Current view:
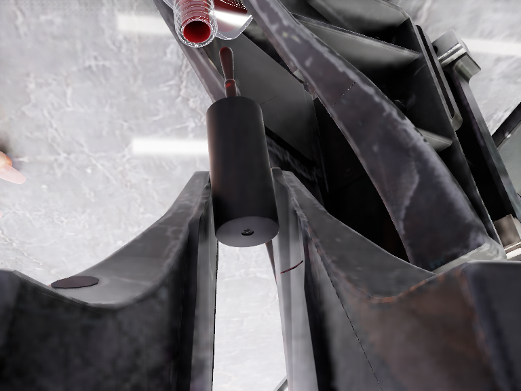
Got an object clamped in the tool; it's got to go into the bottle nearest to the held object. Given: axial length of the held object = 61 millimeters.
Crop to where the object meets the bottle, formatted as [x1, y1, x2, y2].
[180, 0, 330, 150]
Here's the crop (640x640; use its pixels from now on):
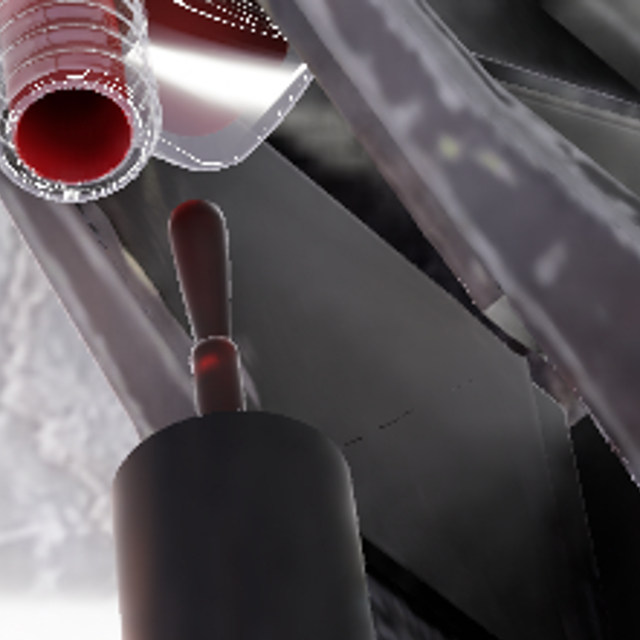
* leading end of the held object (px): (195, 215)
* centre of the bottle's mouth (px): (73, 137)
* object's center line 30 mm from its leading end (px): (235, 555)
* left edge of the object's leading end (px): (167, 217)
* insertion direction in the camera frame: [-0.13, -0.82, 0.55]
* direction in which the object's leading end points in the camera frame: [-0.11, -0.84, 0.54]

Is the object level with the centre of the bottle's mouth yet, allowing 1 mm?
yes
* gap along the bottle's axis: 0 mm
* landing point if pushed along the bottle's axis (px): (195, 211)

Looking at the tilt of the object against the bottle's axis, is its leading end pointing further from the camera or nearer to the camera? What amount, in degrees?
nearer, 1°

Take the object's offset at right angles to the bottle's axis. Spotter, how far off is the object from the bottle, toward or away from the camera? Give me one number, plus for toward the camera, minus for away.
-7 mm

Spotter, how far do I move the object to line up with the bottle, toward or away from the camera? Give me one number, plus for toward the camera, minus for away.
+7 mm

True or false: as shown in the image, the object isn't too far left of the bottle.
True

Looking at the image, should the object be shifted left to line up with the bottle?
Yes
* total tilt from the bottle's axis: 1°
